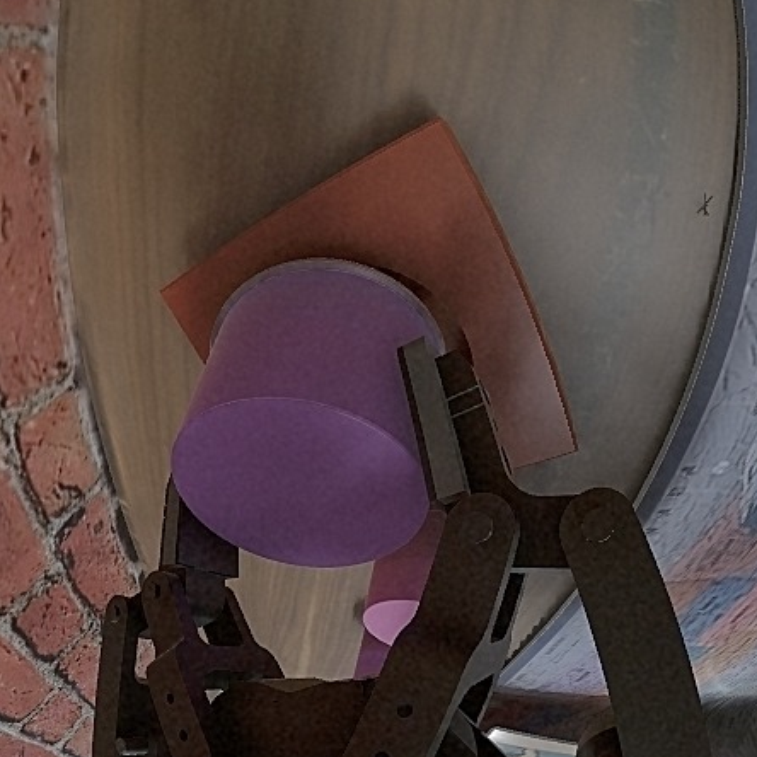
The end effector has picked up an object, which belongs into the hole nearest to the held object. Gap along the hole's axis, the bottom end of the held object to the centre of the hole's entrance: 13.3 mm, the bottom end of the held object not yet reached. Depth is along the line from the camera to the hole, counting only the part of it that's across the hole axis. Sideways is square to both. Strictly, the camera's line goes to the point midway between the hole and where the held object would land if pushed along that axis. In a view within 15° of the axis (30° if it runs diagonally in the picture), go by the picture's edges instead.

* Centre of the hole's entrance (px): [359, 374]
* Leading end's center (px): [326, 370]
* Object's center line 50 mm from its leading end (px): [296, 493]
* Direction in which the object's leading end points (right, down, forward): [0.18, -0.52, 0.84]
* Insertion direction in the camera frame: [0.38, -0.43, 0.82]
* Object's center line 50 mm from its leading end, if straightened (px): [253, 473]
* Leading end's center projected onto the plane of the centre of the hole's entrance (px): [339, 352]

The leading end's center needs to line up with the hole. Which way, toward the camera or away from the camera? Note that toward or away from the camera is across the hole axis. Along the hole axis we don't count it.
Away

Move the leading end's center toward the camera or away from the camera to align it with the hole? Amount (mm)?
Away, 3.3 mm
